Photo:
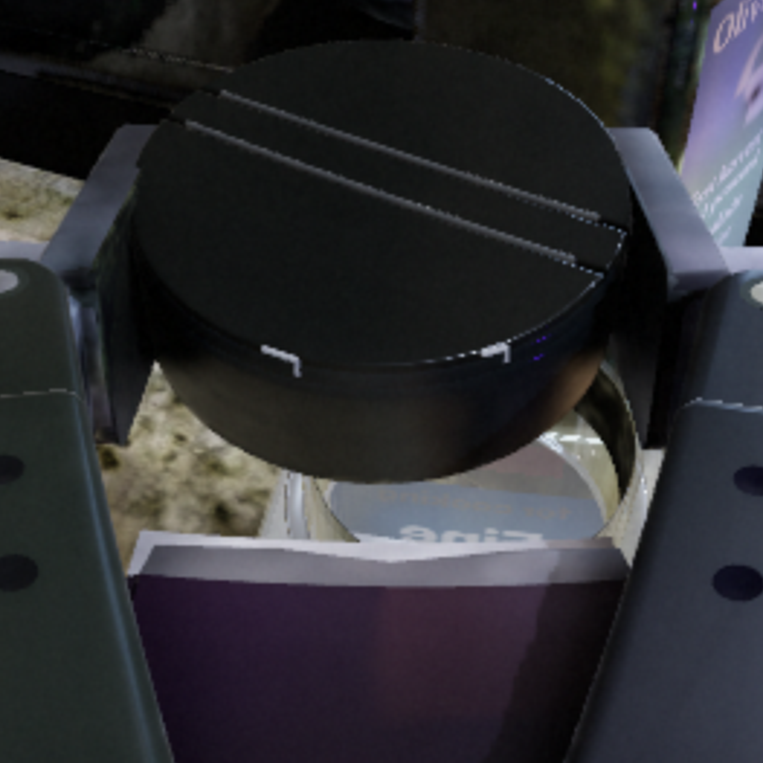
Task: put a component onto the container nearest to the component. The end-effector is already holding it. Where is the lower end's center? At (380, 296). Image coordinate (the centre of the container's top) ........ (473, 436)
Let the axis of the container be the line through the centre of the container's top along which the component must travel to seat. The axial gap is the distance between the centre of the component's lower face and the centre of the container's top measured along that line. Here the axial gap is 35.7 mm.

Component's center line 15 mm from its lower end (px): (380, 204)
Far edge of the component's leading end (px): (393, 154)
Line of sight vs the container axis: 34.7°
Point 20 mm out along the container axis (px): (482, 353)
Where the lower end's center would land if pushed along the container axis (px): (381, 456)
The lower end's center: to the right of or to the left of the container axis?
Left
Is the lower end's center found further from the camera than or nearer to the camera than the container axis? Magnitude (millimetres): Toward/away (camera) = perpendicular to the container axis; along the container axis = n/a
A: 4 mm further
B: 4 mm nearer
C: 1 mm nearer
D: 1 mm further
B
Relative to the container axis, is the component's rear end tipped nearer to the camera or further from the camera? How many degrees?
Further, 1.4°
